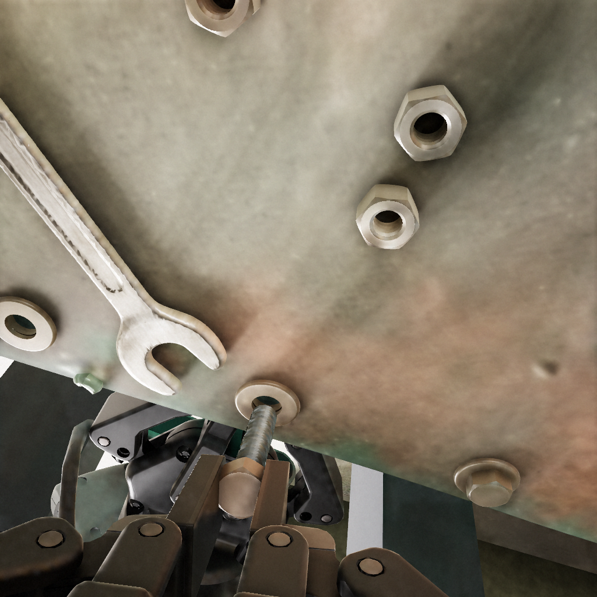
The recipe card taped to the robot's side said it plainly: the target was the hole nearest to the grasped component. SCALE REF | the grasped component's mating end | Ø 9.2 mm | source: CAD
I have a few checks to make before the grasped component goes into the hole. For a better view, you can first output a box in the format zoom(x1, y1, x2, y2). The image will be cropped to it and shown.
zoom(190, 390, 340, 540)
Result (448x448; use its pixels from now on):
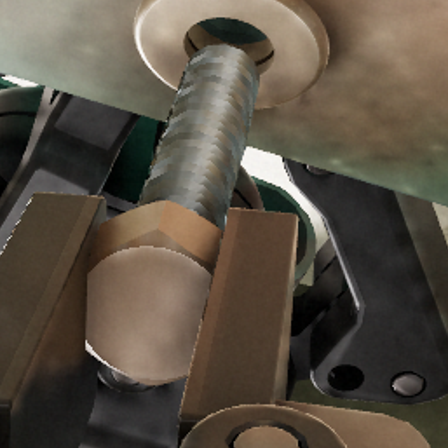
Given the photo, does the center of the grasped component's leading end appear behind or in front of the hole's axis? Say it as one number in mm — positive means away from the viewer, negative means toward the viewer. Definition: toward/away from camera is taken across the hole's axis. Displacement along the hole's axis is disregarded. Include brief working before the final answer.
Leading end at (222, 76), hole at (229, 47)
Gap along the axis ≈ 5.1 mm
Pushed straight in, it lands at (230, 44)
Its miss has a component of 3.8 px toward the viewer
Scale that way ≈ 5.53 px/mm
Offset = 3.8 / 5.53 = 0.7 mm
Answer: -0.7
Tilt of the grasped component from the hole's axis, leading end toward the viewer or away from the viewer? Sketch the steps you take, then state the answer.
If it were straight, the grasped component would be seen about 50° from end-on
It's seen about 28° from end-on
Its tail end leans 50 - 28 = 22° toward the viewer, so its leading end points away from the viewer
Answer: away
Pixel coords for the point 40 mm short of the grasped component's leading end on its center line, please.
(164, 272)
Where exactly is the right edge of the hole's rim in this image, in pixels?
(274, 58)
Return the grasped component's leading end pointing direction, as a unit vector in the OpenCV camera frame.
[0.08, -0.26, 0.96]
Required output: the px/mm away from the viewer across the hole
5.5
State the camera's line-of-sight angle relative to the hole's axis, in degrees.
49°
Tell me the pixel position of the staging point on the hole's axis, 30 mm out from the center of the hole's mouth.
(179, 260)
